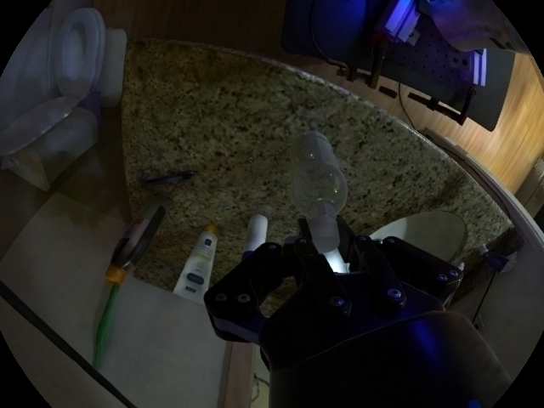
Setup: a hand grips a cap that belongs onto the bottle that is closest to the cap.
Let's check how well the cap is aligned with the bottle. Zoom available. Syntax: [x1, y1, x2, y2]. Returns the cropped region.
[280, 180, 380, 280]
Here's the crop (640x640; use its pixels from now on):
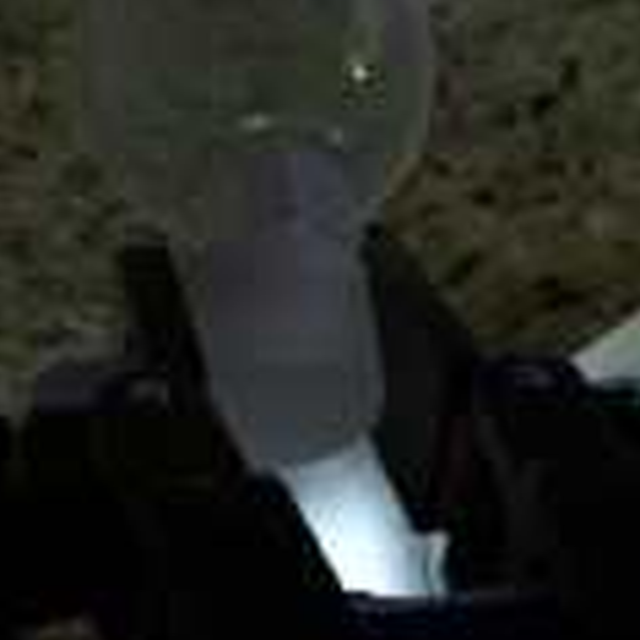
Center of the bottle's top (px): (291, 281)
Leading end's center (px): (263, 296)
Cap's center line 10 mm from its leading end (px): (271, 361)
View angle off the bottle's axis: 46°
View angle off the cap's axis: 55°
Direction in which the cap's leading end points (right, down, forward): [0.03, -0.75, 0.66]
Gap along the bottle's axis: 5.6 mm
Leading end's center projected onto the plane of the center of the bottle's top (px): (258, 266)

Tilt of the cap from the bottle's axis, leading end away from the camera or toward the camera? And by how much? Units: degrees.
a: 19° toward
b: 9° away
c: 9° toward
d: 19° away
c

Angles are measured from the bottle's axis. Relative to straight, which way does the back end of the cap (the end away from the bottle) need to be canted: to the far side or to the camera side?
Camera side

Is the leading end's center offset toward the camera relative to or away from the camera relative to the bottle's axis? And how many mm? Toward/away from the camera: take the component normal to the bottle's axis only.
3.9 mm toward

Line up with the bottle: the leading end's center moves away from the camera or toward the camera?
Away

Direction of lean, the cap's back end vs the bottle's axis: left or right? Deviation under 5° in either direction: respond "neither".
neither
